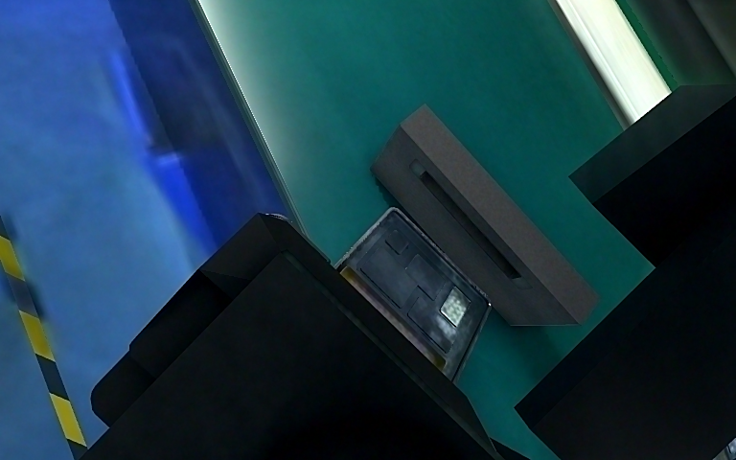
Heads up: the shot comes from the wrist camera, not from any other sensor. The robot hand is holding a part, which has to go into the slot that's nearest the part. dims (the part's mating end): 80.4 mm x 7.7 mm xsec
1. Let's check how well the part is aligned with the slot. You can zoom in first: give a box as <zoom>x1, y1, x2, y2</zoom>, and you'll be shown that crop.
<zoom>330, 110, 580, 360</zoom>
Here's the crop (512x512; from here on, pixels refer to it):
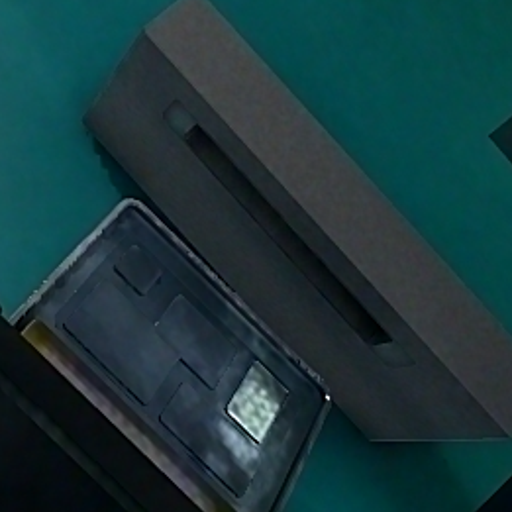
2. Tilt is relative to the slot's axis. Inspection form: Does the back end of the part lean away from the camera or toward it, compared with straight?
The back end leans 19.0° toward the camera.
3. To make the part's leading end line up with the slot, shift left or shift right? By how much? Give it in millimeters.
Left, 0.3 mm
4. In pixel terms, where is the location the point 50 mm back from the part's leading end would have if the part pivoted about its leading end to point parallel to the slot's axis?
(104, 424)
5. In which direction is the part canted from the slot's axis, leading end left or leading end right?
Left
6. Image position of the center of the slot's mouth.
(285, 236)
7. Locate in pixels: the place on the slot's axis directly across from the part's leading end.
(227, 296)
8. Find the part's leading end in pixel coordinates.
(227, 297)
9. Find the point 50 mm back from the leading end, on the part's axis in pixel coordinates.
(142, 422)
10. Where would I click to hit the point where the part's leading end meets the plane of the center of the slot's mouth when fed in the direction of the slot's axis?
(285, 237)
